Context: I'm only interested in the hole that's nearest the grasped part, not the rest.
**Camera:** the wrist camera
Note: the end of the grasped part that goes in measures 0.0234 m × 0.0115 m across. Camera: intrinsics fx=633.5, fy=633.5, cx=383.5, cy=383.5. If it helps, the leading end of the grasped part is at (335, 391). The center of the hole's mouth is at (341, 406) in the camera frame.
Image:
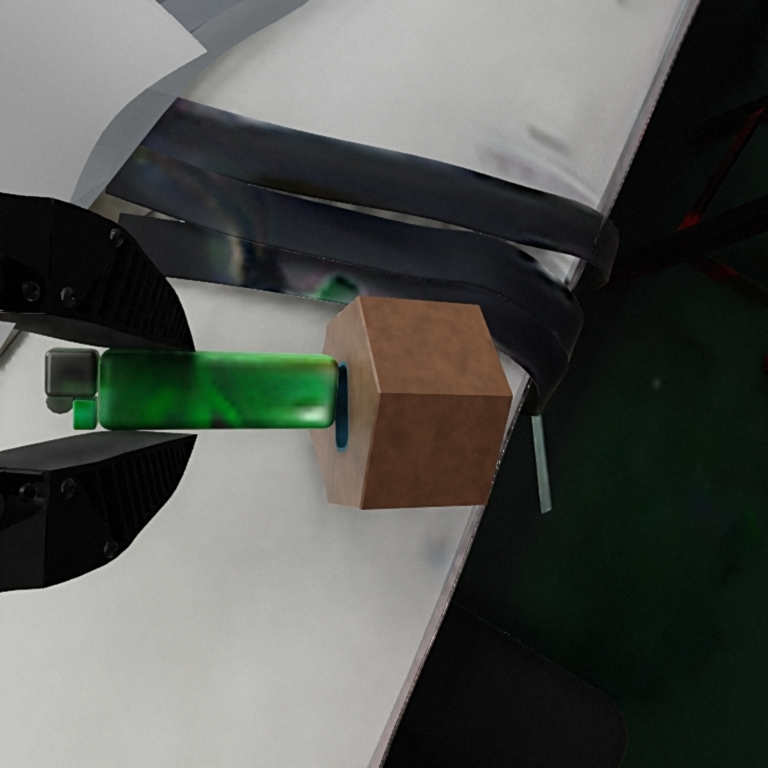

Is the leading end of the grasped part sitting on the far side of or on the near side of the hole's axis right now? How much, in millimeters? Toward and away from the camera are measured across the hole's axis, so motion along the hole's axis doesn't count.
0.5 mm to the far side
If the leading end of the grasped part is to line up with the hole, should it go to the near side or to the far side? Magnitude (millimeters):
0.5 mm to the near side
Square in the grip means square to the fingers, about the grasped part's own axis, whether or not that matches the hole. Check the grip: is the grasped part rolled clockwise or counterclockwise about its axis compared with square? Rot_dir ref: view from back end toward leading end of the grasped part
Clockwise
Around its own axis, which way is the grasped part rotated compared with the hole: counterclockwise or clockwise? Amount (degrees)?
17° clockwise
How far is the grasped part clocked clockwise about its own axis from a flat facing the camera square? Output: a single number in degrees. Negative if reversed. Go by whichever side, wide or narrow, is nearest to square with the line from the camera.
9
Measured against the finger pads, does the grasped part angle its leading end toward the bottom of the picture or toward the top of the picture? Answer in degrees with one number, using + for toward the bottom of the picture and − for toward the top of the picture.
1
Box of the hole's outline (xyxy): [335, 362, 348, 448]
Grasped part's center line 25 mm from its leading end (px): (255, 389)
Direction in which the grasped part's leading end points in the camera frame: [0.94, 0.03, 0.33]
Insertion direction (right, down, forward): [0.94, 0.03, 0.33]
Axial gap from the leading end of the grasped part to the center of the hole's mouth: 1.9 mm
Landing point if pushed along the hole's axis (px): (341, 392)
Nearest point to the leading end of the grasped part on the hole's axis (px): (335, 406)
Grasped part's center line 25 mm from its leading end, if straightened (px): (255, 389)
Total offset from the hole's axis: 4.6 mm
